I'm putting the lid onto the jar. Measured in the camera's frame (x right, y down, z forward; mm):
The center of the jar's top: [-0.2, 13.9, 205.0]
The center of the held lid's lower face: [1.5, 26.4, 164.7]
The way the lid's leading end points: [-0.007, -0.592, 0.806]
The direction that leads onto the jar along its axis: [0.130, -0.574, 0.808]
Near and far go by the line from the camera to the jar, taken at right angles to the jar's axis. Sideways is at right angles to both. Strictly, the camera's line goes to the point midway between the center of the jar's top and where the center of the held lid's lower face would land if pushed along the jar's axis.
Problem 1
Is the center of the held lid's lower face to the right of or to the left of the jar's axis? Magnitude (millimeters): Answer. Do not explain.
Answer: 5.0 mm right

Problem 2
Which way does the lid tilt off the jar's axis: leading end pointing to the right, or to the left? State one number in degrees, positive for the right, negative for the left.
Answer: -8

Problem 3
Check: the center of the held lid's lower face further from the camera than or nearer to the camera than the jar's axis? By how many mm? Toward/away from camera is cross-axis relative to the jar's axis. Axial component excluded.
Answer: 14.0 mm nearer
